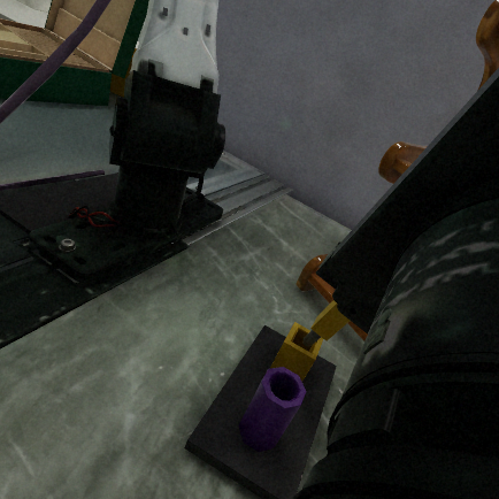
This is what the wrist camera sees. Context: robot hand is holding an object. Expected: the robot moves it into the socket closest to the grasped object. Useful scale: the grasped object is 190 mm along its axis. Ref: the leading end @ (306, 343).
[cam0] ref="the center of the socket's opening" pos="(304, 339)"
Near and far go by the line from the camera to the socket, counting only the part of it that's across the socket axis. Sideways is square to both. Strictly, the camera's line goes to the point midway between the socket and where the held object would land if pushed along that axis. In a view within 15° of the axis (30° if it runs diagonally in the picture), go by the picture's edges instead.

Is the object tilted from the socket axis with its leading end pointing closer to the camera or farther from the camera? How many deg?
Farther, 8°
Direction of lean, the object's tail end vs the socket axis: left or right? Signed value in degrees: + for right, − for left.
12
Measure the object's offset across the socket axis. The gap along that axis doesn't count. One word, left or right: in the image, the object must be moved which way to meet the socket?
left
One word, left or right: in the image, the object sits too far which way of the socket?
right
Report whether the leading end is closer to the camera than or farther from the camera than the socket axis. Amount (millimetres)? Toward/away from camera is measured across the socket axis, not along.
Closer, 4.9 mm
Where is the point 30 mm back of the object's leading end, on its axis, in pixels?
(327, 322)
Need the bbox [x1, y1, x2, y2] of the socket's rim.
[291, 327, 317, 352]
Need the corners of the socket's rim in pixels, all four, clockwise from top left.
(298, 327), (317, 338), (311, 352), (291, 341)
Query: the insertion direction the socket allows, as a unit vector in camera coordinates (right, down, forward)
[-0.35, 0.80, 0.48]
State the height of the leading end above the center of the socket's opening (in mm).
2.3 mm
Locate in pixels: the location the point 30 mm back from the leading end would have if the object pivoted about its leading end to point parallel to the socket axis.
(322, 314)
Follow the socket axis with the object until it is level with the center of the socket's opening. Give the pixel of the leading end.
(305, 345)
